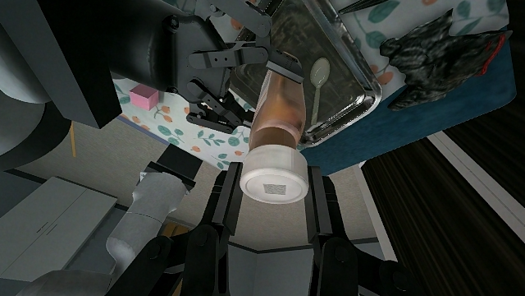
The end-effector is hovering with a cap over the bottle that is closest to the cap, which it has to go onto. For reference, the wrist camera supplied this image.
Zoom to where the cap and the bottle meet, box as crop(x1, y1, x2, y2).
crop(220, 100, 340, 220)
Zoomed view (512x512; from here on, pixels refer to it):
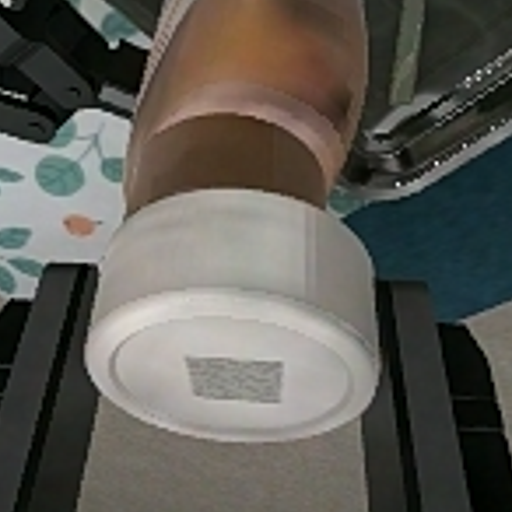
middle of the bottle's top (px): (221, 261)
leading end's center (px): (236, 278)
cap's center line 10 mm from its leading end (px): (232, 334)
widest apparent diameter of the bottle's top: 213 px
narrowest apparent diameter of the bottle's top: 135 px
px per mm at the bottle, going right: 5.8
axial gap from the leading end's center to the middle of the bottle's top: 9 mm
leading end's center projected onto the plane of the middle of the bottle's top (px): (239, 233)
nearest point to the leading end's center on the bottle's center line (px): (217, 305)
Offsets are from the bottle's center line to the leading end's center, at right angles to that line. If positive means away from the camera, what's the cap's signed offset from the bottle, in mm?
-8 mm
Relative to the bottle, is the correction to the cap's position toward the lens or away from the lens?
Away from the lens
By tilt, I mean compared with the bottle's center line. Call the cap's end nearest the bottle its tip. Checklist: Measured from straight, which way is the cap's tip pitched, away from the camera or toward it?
The tip is pitched 2° toward the camera.
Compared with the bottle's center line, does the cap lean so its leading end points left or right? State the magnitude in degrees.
1° left
